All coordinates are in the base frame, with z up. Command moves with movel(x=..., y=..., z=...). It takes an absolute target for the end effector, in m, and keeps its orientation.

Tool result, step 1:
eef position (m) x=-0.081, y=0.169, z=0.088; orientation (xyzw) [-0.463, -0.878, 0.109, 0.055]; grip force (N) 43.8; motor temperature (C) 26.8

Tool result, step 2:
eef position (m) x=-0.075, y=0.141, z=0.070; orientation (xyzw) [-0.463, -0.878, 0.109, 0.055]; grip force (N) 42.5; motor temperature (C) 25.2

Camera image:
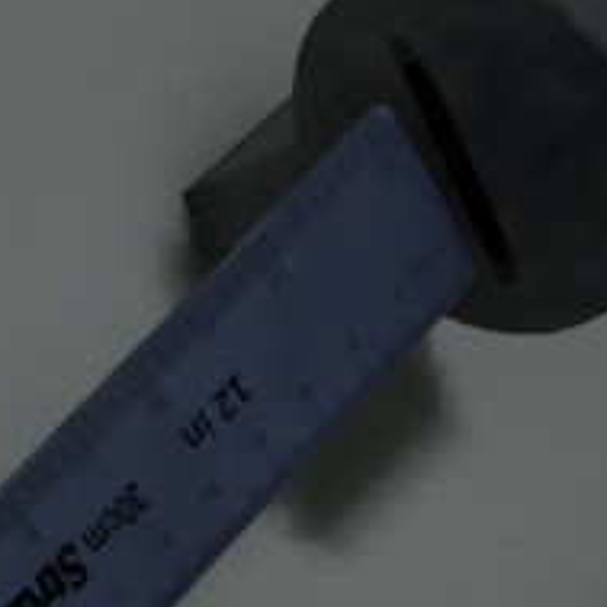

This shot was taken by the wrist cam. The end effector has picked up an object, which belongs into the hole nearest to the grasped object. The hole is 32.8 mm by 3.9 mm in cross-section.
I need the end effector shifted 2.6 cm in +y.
movel(x=-0.075, y=0.167, z=0.070)

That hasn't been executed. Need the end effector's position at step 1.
x=-0.081, y=0.169, z=0.088
